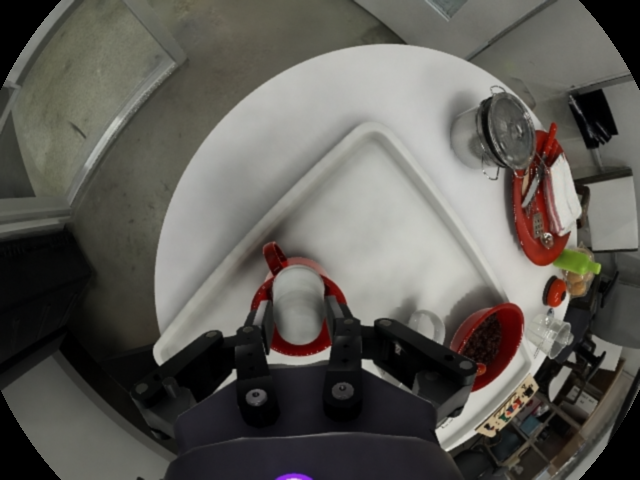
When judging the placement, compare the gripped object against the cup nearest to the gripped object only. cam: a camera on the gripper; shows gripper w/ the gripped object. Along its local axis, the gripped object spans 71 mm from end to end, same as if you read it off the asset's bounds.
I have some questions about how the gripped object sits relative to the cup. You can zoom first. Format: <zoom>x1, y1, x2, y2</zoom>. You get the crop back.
<zoom>170, 170, 450, 450</zoom>
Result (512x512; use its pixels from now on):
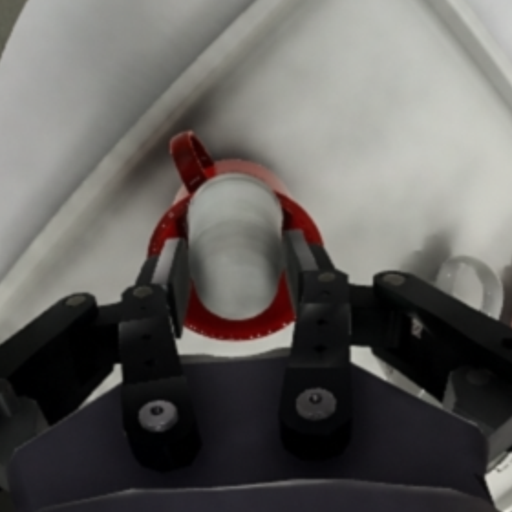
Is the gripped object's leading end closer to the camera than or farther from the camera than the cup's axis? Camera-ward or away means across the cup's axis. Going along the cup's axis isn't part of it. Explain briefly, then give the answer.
Leading end at (234, 217), cup at (237, 270)
Gap along the axis ≈ 1.8 mm
Pushed straight in, it lands at (234, 216)
Its miss has a component of 54.4 px closer to the camera
Scale that way ≈ 1.84 px/mm
Offset = 54.4 / 1.84 = 29.6 mm
So: Closer
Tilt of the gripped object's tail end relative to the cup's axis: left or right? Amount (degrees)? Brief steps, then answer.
Leading end at (234, 217)
50 mm back along its center line: (236, 263)
If it were straight, that would be at (236, 262)
The difference has a component of 0.9 px left
At about 2.67 px/mm, that's 0.9 / 2.67 = 0.3 mm
Its tail end leans asin(0.3 / 50) = 0° that way
So: 0°
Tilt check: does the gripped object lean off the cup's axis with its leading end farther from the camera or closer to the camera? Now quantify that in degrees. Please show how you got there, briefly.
Leading end at (234, 217)
50 mm back along its center line: (236, 263)
If it were straight, that would be at (236, 262)
The difference has a component of 0.6 px farther from the camera
At about 2.37 px/mm, that's 0.6 / 2.37 = 0.3 mm
Its tail end leans asin(0.3 / 50) = 0° that way
So: 0°
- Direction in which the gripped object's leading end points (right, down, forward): [-0.09, -0.15, 0.98]
